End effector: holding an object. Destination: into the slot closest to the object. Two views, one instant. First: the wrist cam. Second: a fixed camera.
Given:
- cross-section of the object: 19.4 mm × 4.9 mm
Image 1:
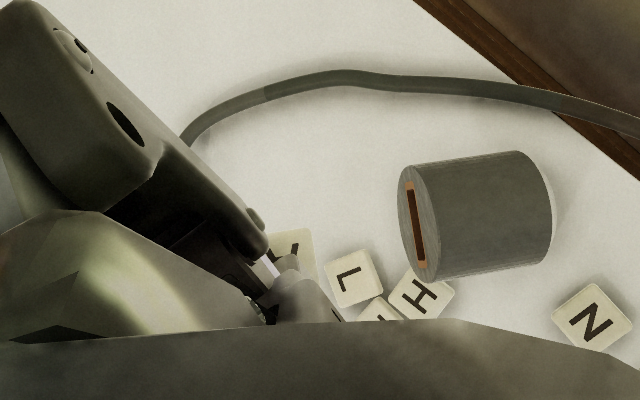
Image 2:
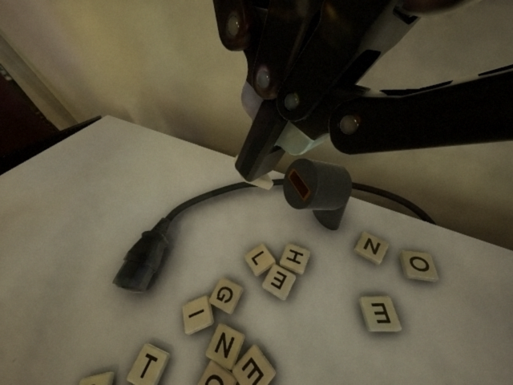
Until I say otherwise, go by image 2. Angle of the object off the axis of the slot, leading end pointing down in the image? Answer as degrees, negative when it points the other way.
11

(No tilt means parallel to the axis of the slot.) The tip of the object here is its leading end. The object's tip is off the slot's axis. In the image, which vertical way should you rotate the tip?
Up

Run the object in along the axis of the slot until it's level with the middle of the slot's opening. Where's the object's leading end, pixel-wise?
x=307, y=181

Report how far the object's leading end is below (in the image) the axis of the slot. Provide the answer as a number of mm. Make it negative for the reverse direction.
-2.3

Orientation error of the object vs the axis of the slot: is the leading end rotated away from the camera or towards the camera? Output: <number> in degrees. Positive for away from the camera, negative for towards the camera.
9

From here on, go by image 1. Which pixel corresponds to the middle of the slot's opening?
x=415, y=224

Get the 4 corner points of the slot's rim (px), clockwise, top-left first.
x=406, y=190, x=413, y=187, x=425, y=261, x=418, y=260

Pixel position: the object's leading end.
x=314, y=261

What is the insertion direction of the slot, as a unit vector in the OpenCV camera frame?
[0.98, -0.15, 0.16]

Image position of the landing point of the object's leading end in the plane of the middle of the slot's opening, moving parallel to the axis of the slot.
x=426, y=242

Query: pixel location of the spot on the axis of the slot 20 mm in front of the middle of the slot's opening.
x=351, y=234

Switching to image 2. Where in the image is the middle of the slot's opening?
x=298, y=183

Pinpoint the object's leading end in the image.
x=266, y=176

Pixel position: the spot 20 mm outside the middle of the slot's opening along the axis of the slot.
x=275, y=181

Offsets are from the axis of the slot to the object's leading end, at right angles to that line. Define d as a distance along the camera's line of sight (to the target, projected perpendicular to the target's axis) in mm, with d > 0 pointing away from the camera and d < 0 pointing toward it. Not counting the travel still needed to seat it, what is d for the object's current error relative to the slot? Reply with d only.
-8.7

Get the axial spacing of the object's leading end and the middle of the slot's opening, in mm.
33.3

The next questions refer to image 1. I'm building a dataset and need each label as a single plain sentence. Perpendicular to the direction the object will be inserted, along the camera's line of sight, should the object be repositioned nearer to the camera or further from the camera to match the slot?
It should be repositioned further from the camera.

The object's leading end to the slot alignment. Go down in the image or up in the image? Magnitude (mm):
5.7 mm up

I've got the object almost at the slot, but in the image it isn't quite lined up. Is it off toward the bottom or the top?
bottom
